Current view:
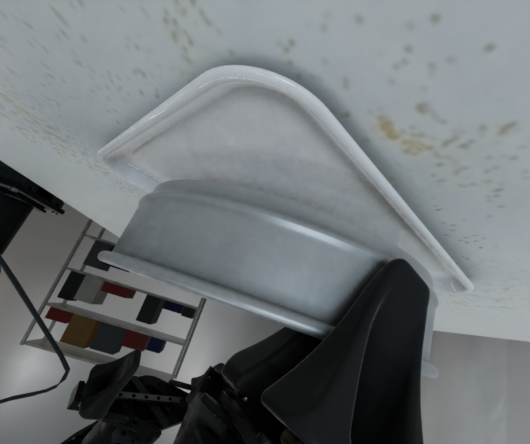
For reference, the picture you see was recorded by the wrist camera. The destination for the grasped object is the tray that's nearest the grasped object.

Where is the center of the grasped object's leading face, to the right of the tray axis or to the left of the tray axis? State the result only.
Left
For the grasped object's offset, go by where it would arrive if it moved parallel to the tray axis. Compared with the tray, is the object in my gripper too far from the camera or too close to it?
It's too close to the camera.
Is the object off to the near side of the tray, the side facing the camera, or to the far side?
near
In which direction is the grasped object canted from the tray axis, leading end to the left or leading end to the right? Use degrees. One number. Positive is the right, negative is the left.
1.8
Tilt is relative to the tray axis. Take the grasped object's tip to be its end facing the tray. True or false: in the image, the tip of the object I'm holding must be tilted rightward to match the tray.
False
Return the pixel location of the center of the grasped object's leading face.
(287, 251)
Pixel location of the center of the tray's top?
(297, 234)
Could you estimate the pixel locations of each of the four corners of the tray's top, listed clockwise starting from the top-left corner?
(85, 160), (259, 33), (482, 298), (304, 274)
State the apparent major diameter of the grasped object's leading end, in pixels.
295 px
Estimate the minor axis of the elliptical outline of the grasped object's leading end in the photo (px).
73 px
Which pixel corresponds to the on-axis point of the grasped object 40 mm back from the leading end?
(268, 306)
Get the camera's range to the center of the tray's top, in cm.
22.9 cm
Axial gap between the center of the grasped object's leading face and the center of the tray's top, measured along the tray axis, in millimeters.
18.0 mm
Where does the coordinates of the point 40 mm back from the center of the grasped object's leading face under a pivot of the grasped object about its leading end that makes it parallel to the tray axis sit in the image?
(270, 306)
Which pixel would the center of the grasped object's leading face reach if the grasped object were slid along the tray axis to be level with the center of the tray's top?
(294, 228)
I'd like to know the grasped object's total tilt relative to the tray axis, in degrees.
1.8°
